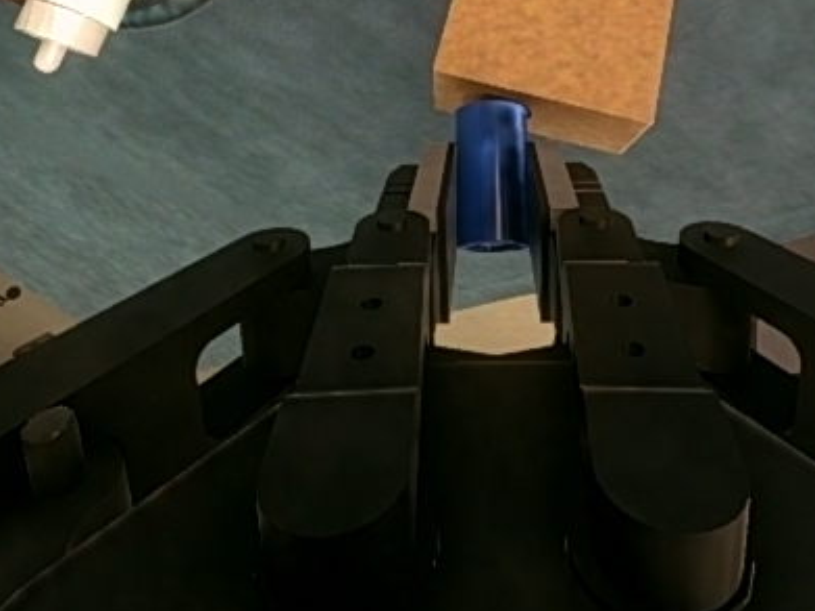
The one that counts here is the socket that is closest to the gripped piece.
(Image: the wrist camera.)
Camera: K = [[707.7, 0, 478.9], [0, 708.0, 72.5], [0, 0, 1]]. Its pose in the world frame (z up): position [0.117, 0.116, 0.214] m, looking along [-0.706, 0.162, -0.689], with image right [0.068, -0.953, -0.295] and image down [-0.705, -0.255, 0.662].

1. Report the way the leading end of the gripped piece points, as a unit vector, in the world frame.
[0.40, 0.32, -0.86]
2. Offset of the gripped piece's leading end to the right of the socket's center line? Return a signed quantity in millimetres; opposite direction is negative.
-1.1
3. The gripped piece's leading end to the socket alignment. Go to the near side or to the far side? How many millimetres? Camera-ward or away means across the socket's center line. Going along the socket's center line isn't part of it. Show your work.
Leading end at (490, 111), socket at (496, 107)
Gap along the axis ≈ 4.3 mm
Pushed straight in, it lands at (494, 94)
Its miss has a component of 12.2 px to the near side
Scale that way ≈ 1.34 px/mm
Offset = 12.2 / 1.34 = 9.1 mm
=> Far side, 9.1 mm
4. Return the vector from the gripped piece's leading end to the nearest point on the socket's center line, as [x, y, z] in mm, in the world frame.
[-8.4, -0.1, -3.8]
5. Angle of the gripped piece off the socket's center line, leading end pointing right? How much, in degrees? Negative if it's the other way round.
-15
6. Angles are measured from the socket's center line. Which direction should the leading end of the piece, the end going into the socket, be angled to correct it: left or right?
right
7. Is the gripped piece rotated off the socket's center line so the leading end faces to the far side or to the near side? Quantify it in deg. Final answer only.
Far side, 2 deg
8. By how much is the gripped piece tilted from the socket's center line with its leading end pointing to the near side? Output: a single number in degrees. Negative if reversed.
-2
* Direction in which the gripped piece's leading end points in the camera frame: [-0.02, -0.93, 0.36]
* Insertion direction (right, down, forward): [0.24, -0.91, 0.34]
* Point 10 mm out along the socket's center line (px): (486, 146)
